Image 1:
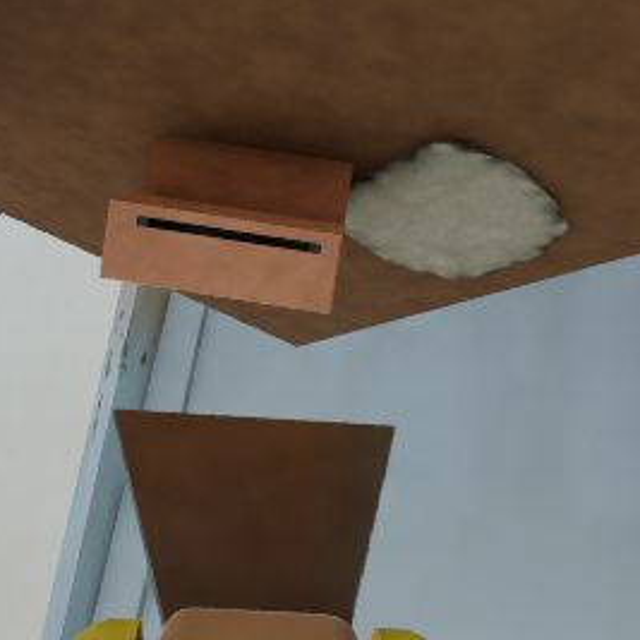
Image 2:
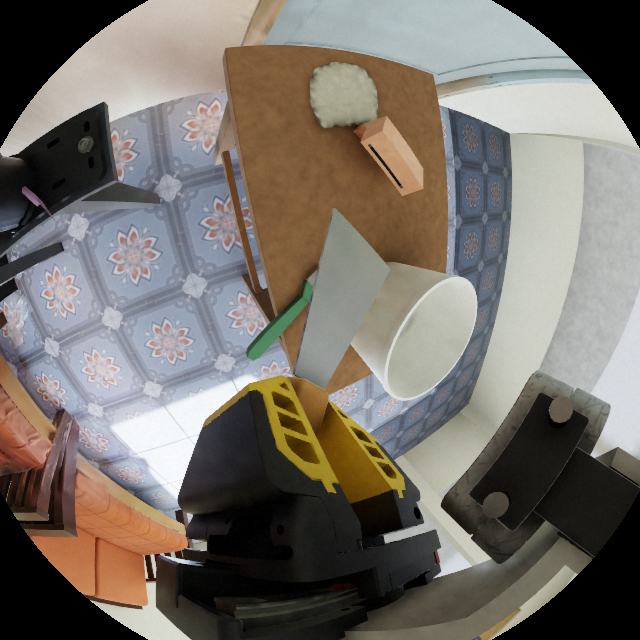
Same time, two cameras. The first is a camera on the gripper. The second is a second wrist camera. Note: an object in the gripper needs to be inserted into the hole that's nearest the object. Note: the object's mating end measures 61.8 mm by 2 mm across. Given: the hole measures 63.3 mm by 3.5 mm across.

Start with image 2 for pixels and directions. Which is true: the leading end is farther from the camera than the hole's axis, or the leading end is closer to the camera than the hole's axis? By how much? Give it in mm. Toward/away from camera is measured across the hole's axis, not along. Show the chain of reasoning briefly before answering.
Leading end at [364, 240], hole at [386, 167]
Gap along the axis ≈ 158.8 mm
Pushed straight in, it lands at [388, 139]
Its miss has a component of 27.0 px closer to the camera
Scale that way ≈ 0.71 px/mm
Offset = 27.0 / 0.71 = 38.0 mm
=> closer, 38.0 mm
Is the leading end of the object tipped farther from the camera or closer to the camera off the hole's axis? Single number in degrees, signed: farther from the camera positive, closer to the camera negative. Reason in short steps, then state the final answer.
If it were straight, the object would be seen about 49° from end-on
It's seen about 45° from end-on
Its rear end leans 49 - 45 = 4° closer to the camera, so its leading end points farther from the camera
=> 4
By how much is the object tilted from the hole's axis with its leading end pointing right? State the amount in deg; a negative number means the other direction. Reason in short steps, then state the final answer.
Leading end at [364, 240]
50 mm back along its center line: [341, 299]
If it were straight, that would be at [347, 304]
The difference has a component of 6.6 px left
At about 1.76 px/mm, that's 6.6 / 1.76 = 3.8 mm
Its rear end leans asin(3.8 / 50) = 4° that way, so its leading end points right
=> 4
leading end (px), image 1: [255, 420]
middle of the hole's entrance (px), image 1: [228, 234]
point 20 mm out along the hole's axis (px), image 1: [221, 239]
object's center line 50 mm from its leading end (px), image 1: [254, 505]
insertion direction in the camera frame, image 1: [0.06, -0.03, 1.00]
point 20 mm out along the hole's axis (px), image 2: [384, 175]
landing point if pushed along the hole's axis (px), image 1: [297, 306]
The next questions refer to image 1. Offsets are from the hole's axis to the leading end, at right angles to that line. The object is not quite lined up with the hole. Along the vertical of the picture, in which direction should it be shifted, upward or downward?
Upward
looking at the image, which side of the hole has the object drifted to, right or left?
right
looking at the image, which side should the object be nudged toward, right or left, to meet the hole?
left
